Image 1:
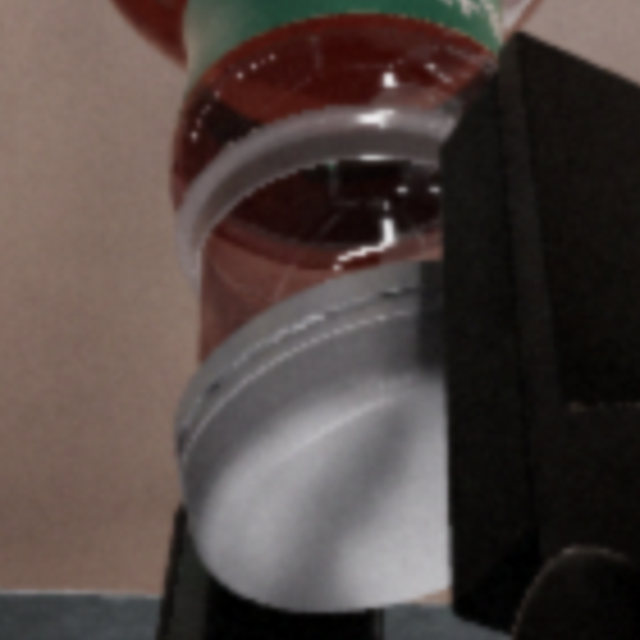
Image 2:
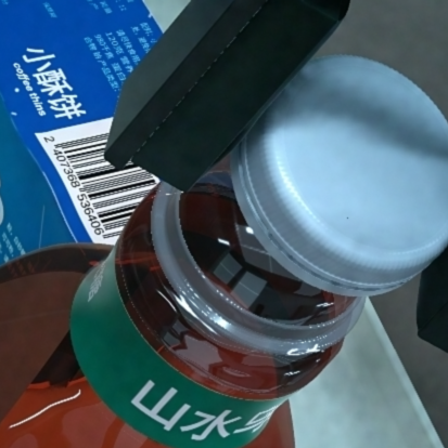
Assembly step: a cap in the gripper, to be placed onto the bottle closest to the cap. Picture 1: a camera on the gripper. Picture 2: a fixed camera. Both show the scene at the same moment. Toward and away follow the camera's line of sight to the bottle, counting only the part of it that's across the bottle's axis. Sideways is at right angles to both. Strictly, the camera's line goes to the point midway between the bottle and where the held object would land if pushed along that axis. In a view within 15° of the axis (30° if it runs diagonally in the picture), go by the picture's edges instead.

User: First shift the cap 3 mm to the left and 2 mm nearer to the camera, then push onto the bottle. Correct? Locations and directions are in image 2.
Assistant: Not yet. Tilt the cap's rear end 7 deg to the left and 7 deg further from the camera, pivoting on its leading end. Then make that move, and guide it straight on.
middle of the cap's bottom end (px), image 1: (377, 393)
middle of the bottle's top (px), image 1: (369, 351)
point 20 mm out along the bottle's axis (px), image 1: (383, 541)
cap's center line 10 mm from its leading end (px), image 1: (404, 488)
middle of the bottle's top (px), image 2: (298, 205)
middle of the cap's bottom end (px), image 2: (335, 185)
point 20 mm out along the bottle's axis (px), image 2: (354, 139)
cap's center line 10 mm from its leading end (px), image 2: (365, 162)
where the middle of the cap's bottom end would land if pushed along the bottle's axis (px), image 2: (316, 208)
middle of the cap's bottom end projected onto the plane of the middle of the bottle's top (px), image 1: (373, 331)
